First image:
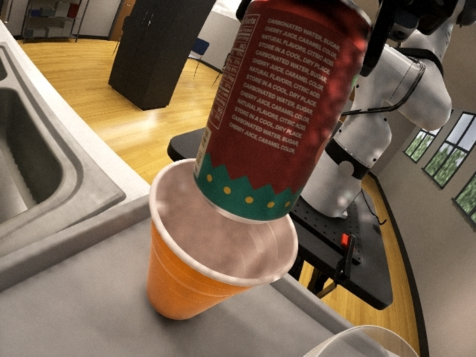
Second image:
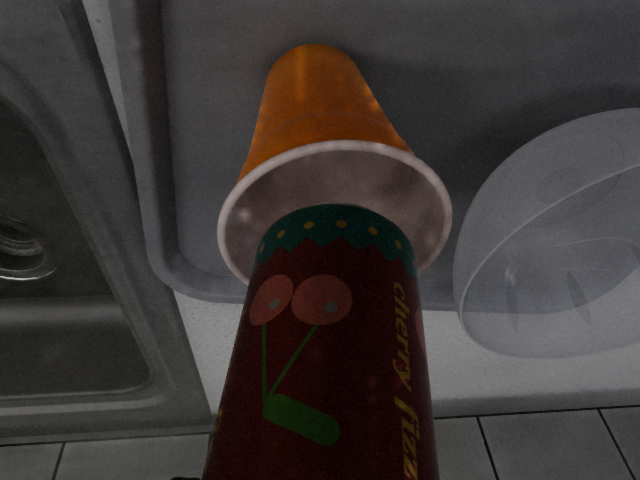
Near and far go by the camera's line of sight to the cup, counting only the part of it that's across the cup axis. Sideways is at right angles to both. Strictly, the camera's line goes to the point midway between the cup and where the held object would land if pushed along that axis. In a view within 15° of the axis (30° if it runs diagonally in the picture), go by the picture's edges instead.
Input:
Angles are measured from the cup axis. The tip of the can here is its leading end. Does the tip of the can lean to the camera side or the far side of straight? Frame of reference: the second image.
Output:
It leans to the far side, by 3°.

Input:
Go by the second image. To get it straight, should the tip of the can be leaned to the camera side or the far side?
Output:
Lean it 3° to the camera side.

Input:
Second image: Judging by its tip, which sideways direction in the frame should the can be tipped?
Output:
Left

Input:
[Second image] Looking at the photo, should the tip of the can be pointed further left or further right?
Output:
It should be pointed further left.

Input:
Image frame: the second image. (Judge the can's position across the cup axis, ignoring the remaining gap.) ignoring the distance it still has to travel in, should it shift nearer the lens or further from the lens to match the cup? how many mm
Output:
further from the lens, 4.5 mm
